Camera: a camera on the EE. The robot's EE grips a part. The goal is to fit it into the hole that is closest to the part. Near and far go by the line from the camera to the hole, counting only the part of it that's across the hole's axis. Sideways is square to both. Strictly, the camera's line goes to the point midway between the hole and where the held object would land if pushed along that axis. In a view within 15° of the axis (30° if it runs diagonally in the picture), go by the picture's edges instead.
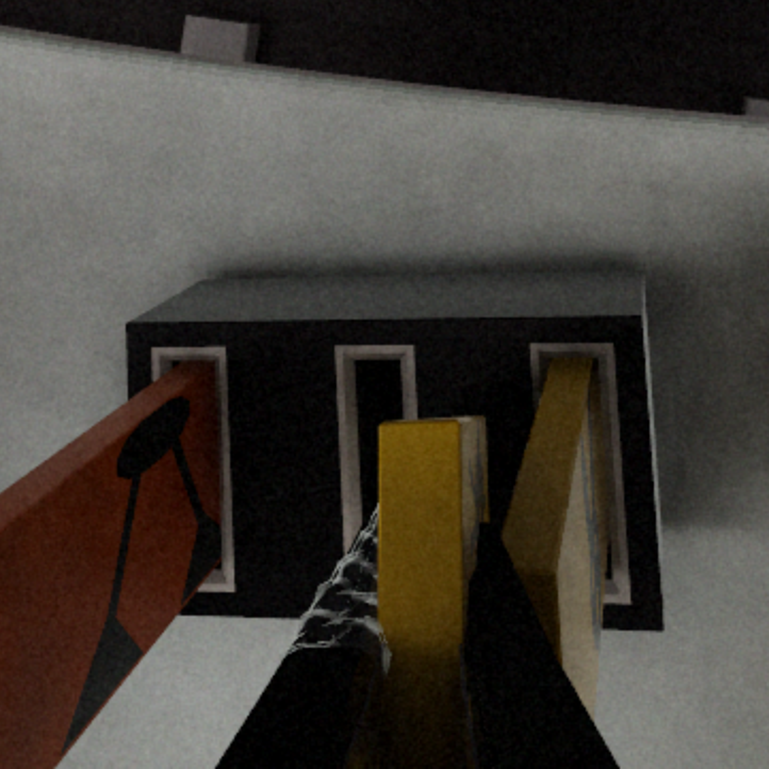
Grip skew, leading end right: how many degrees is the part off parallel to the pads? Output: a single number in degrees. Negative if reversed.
0

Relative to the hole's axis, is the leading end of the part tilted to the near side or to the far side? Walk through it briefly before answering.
If it were straight, the part would be seen about 27° from end-on
It's seen about 6° from end-on
Its tail end leans 27 - 6 = 21° to the near side, so its leading end points to the far side
So: Far side
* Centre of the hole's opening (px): (380, 469)
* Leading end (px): (467, 533)
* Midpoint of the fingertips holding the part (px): (436, 579)
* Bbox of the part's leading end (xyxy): [443, 415, 493, 661]
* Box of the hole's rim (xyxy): [344, 355, 416, 586]
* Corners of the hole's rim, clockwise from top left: (344, 356), (403, 355), (416, 586), (356, 584)
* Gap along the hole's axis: 7.5 mm
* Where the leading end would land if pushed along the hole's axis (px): (475, 511)
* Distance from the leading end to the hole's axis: 17.4 mm
